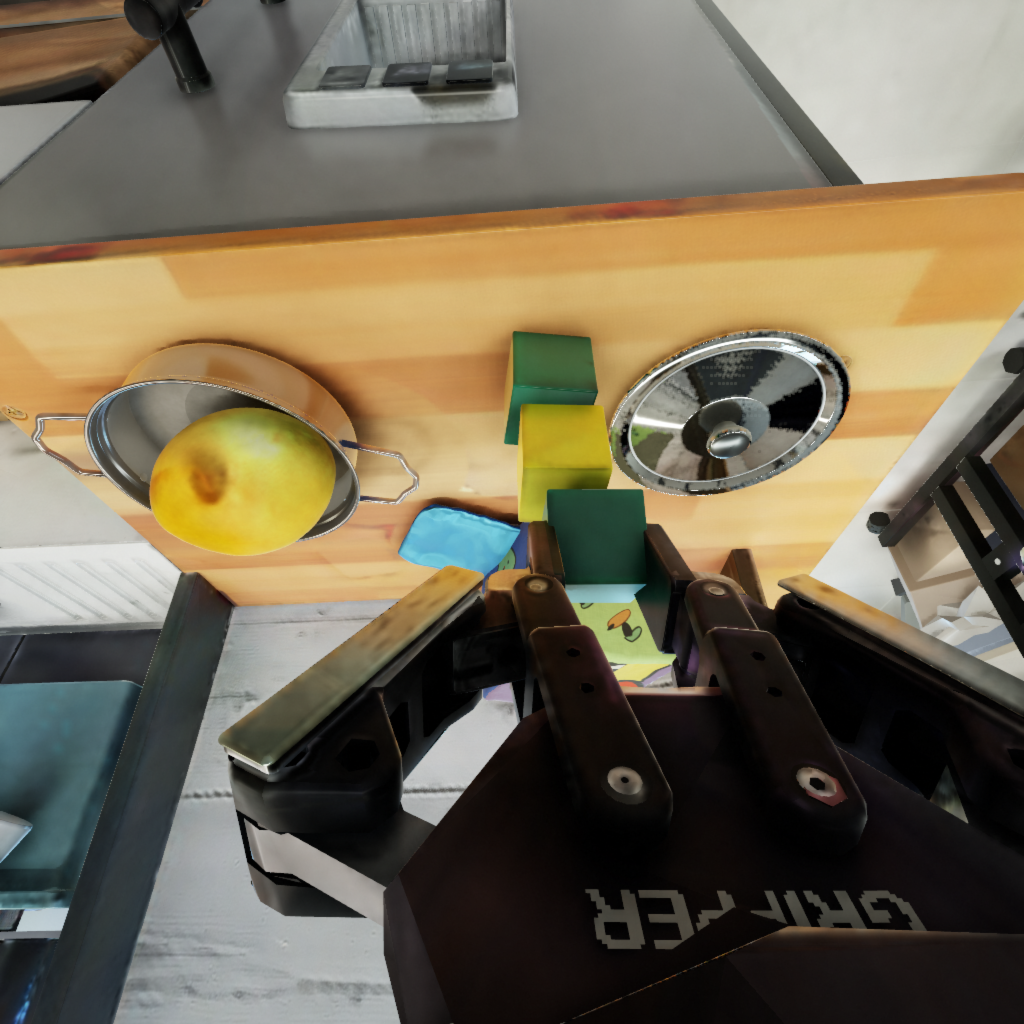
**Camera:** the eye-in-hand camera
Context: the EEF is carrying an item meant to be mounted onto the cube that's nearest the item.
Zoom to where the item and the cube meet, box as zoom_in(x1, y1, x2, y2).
zoom_in(480, 380, 710, 610)
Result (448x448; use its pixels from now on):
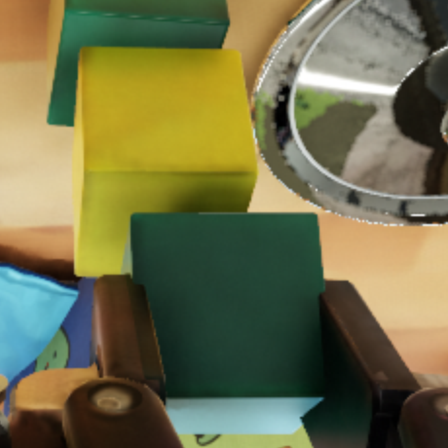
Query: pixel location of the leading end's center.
[211, 244]
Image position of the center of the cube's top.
[162, 229]
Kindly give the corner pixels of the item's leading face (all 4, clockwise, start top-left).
[130, 211], [319, 210], [281, 273], [119, 273]
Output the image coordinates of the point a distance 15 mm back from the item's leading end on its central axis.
[216, 331]
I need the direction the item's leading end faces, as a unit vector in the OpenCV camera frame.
[0.00, -0.94, 0.34]
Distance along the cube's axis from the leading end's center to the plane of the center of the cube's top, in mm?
6.3 mm
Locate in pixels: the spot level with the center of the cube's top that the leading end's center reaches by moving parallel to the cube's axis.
[208, 214]
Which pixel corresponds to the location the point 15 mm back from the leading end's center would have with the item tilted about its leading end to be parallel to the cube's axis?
[220, 320]
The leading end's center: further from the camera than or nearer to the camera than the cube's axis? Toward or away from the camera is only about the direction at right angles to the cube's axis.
nearer
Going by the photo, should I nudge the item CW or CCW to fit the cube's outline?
Nudge it 2.8° CW.
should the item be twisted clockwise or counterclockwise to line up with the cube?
clockwise
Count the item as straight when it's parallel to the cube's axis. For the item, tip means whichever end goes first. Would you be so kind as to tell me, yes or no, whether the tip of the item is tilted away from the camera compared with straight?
No
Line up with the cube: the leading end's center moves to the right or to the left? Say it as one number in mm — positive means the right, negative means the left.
-8.1
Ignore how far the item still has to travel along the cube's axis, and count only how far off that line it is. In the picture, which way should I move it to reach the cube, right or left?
left
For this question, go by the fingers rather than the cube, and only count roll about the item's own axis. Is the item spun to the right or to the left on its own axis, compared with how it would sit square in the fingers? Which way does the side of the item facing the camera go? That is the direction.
left
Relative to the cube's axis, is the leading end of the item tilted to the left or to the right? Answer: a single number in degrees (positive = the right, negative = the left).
2.7
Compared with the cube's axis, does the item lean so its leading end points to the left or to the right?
right
